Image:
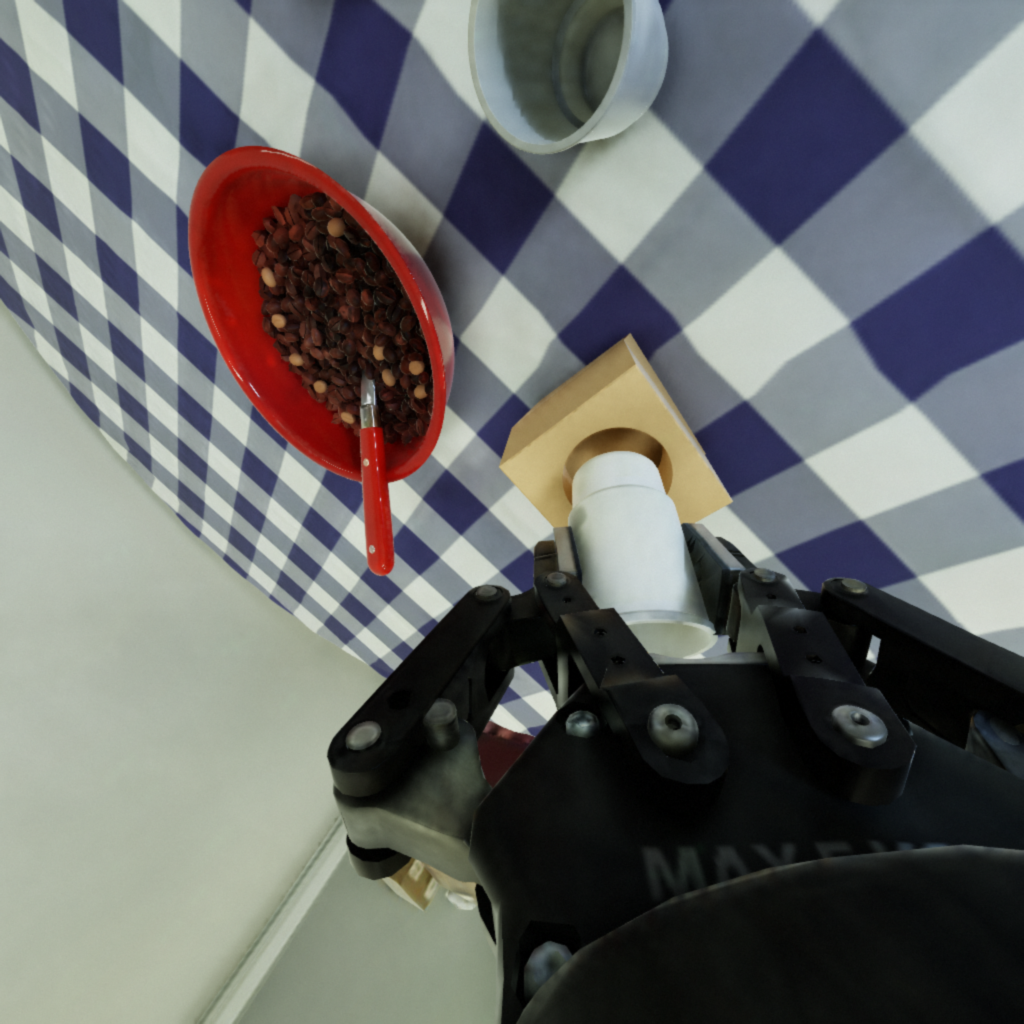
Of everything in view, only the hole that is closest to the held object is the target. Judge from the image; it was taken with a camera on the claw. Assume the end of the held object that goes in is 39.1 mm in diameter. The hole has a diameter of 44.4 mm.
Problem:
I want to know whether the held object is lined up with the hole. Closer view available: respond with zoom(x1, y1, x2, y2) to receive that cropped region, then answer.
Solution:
zoom(370, 350, 760, 740)
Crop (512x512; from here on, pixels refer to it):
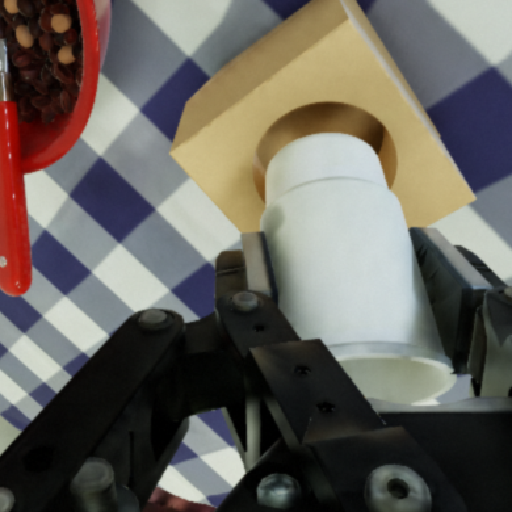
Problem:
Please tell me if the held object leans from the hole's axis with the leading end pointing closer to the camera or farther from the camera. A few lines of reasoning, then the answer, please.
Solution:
Leading end at (319, 161)
50 mm back along its center line: (344, 315)
If it were straight, that would be at (335, 255)
The difference has a component of 73.4 px farther from the camera
At about 3.31 px/mm, that's 73.4 / 3.31 = 22.2 mm
Its rear end leans asin(22.2 / 50) = 26° that way, so its leading end points closer to the camera
Answer: Closer
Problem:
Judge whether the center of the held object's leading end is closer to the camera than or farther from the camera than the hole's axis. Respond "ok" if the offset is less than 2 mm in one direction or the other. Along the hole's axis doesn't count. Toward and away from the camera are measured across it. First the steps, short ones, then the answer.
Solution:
Leading end at (319, 161), hole at (323, 169)
Gap along the axis ≈ 6.4 mm
Pushed straight in, it lands at (318, 153)
Its miss has a component of 16.9 px closer to the camera
Scale that way ≈ 2.89 px/mm
Offset = 16.9 / 2.89 = 5.8 mm
Answer: Closer
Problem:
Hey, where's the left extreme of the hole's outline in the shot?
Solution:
(253, 181)
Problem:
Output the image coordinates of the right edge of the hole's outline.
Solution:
(397, 156)
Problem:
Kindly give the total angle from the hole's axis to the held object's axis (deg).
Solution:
26 degrees
